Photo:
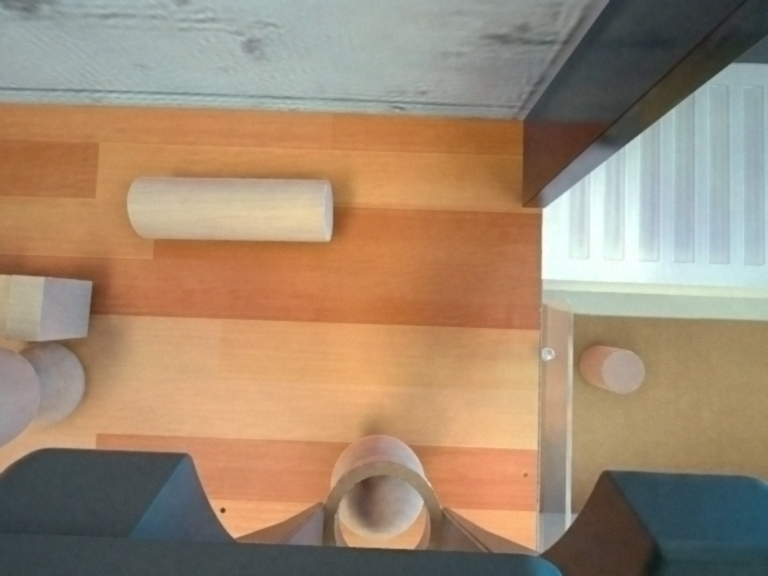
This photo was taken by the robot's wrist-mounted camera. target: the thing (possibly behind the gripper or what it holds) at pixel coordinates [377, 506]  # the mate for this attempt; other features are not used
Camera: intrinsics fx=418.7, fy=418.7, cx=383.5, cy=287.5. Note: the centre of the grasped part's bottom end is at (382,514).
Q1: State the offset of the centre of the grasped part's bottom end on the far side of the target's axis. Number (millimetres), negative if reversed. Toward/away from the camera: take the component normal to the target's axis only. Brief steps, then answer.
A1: Leading end at (382,514), target at (377,506)
Gap along the axis ≈ 6.9 mm
Pushed straight on, it lands at (382,505)
Its miss has a component of 1.1 px nearer to the camera
Scale that way ≈ 2.66 px/mm
Offset = 1.1 / 2.66 = 0.4 mm
Final answer: -0.4

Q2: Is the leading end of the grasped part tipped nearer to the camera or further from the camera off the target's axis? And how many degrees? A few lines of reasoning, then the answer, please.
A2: If it were straight, the grasped part would be seen about 26° from end-on
It's seen about 14° from end-on
Its tail end leans 26 - 14 = 12° nearer to the camera, so its leading end points further from the camera
Final answer: further, 12°

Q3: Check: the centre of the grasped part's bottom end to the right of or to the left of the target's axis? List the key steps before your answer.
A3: Leading end at (382,514), target at (377,506)
Gap along the axis ≈ 6.9 mm
Pushed straight on, it lands at (382,505)
Its miss has a component of 5.5 px to the right
Scale that way ≈ 2.6 px/mm
Offset = 5.5 / 2.6 = 2.1 mm
Final answer: right
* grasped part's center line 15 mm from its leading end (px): (382,526)
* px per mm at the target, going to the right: 2.6
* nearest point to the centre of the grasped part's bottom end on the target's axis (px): (376,515)
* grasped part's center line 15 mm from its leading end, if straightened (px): (382,536)
